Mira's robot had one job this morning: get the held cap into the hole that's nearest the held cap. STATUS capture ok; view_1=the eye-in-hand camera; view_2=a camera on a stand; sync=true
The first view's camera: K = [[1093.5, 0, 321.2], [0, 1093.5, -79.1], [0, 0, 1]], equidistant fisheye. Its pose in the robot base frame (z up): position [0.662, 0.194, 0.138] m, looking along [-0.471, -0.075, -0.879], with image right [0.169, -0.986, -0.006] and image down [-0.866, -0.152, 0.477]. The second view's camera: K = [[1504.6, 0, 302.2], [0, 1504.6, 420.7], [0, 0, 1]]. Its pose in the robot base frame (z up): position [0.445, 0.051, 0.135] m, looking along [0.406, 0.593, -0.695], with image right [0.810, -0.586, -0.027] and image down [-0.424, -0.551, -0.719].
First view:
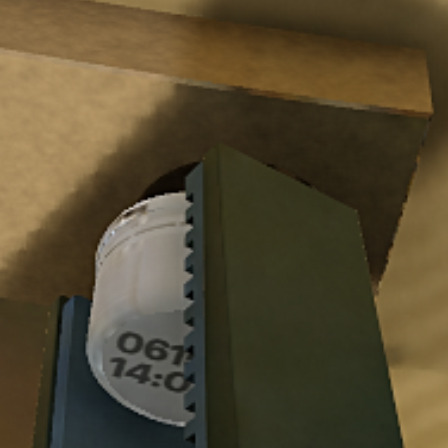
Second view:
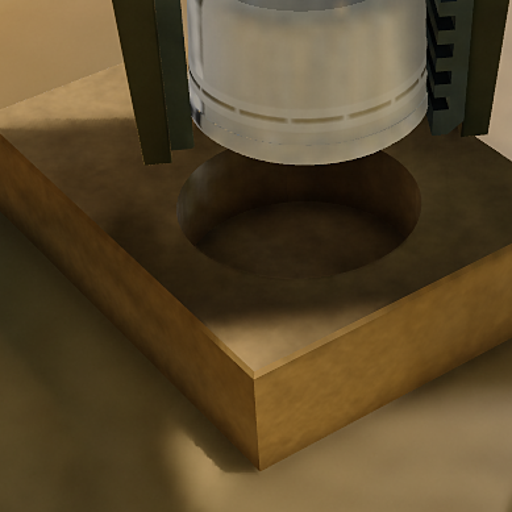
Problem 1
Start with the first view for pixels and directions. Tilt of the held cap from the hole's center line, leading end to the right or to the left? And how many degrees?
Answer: Right, 0.1°
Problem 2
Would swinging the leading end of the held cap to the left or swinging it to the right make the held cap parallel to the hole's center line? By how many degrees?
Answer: Left, 0.1°
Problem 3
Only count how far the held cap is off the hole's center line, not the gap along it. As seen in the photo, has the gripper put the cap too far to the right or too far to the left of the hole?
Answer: It has put it too far to the left.
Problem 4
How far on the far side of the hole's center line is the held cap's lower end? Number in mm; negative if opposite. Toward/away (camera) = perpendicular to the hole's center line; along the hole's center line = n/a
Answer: -5.0
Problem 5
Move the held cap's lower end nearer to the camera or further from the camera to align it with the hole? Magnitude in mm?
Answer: Further, 5.0 mm
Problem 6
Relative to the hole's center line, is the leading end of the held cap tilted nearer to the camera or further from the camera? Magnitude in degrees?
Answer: Further, 0.3°
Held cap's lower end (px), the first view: [207, 267]
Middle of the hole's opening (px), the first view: [235, 236]
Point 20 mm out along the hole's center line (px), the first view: [226, 333]
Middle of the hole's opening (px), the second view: [298, 201]
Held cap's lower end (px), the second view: [308, 100]
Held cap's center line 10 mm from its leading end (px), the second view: [307, 31]
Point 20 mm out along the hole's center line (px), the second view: [294, 70]
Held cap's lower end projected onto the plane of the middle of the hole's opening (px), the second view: [311, 175]
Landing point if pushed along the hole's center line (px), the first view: [214, 211]
